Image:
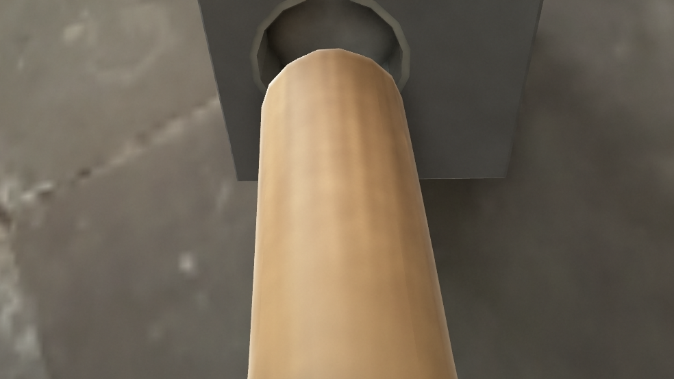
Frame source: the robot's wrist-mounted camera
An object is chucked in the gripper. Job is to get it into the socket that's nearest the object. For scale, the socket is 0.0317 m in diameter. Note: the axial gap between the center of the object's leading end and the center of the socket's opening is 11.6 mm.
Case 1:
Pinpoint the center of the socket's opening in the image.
(329, 65)

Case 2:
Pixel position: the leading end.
(330, 96)

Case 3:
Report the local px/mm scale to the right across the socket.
4.5

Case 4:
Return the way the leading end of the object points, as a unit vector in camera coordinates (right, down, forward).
[-0.07, -0.66, 0.75]

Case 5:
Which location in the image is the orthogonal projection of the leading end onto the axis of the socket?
(327, 96)

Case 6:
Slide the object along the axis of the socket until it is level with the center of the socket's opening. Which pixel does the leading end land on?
(332, 65)

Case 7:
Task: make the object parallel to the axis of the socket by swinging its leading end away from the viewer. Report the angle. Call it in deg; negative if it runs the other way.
-5

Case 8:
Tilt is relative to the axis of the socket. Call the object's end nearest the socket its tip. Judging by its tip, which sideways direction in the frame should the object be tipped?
Right

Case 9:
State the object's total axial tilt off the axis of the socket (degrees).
7°
